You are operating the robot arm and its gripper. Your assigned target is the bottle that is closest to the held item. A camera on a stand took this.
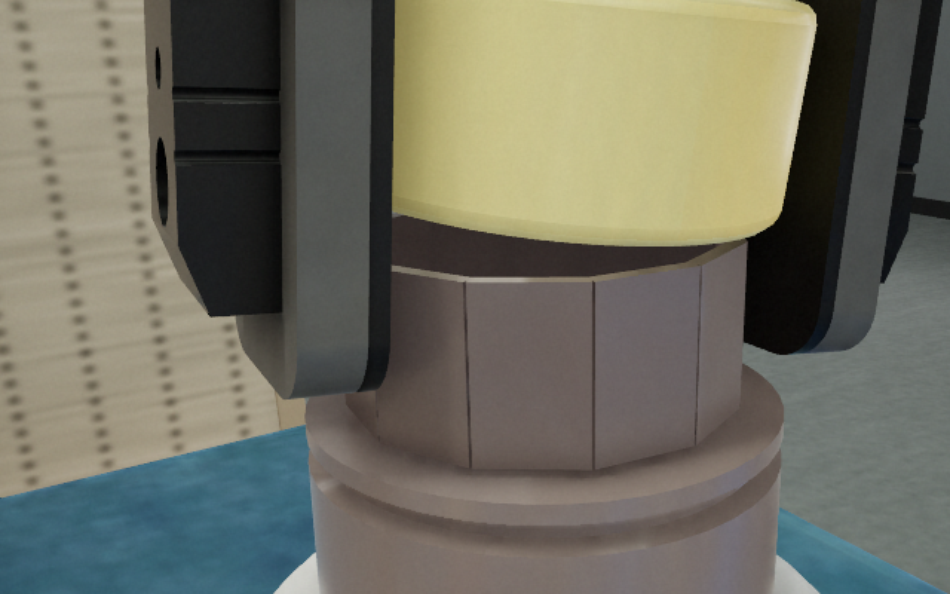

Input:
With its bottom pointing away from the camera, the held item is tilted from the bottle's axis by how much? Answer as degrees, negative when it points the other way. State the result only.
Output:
1
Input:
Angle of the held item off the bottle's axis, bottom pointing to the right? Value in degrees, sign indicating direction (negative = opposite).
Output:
-7
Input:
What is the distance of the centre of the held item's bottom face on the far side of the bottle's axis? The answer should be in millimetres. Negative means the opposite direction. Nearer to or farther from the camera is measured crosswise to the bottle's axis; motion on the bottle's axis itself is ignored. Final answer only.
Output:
4.4
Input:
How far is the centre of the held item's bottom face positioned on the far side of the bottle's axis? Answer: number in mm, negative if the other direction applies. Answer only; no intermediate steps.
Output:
4.4
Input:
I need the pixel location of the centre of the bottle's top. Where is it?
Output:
(539, 231)
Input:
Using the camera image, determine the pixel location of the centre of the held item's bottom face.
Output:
(546, 191)
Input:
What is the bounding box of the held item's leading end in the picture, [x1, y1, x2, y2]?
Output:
[318, 150, 777, 252]
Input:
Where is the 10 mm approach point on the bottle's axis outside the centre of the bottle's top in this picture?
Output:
(537, 112)
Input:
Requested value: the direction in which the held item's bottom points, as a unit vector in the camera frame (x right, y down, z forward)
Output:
[-0.09, 0.95, 0.30]
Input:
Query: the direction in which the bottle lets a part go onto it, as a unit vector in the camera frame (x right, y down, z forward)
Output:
[0.03, 0.96, 0.27]
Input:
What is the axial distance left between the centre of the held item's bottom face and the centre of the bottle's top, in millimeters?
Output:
2.7
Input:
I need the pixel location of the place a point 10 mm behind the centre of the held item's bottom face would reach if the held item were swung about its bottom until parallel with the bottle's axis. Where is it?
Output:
(545, 76)
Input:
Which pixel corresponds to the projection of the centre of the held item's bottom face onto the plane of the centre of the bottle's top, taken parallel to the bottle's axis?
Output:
(546, 220)
